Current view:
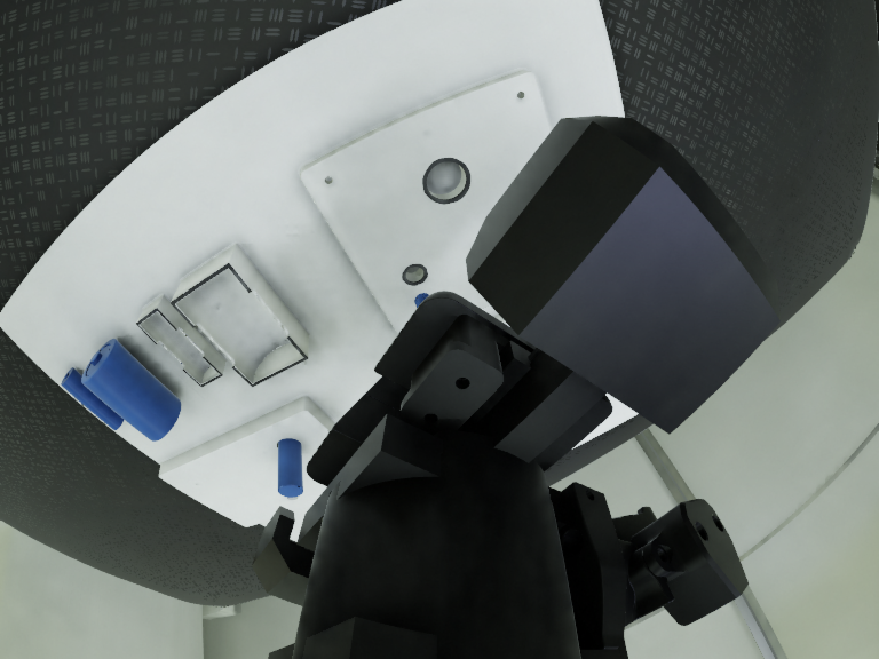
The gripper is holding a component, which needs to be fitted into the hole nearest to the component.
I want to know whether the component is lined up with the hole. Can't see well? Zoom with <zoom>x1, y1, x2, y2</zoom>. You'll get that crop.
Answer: <zoom>360, 230, 480, 350</zoom>
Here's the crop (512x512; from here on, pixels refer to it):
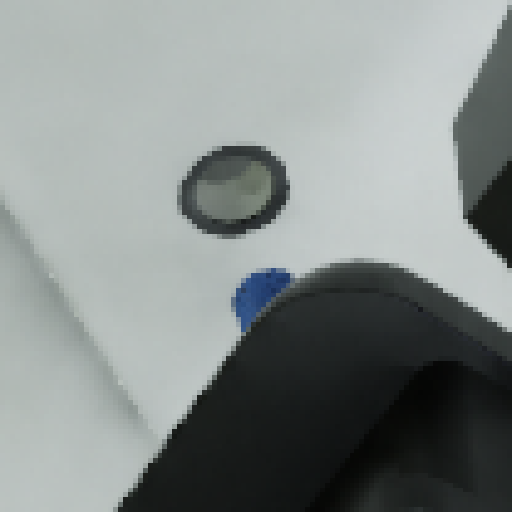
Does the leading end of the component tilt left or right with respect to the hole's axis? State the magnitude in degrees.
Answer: Unclear from this view: somewhere between 15 degrees left and 16 degrees right. I'd look again from closer, or from another side.
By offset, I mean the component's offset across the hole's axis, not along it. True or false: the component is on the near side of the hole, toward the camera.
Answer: False
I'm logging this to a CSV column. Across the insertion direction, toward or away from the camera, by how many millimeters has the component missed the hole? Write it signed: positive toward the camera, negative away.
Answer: -6
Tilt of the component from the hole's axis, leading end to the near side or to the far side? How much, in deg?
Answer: Can't tell exactly from this view: probably between 31 degrees to the near side and 1 degree to the near side. A closer look or another angle would help.
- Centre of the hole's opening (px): (234, 191)
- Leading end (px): (267, 297)
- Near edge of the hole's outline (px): (222, 159)
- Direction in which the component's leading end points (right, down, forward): [-0.32, -0.66, 0.68]
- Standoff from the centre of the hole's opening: 14 mm
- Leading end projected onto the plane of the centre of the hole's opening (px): (243, 231)
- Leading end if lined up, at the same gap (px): (259, 255)
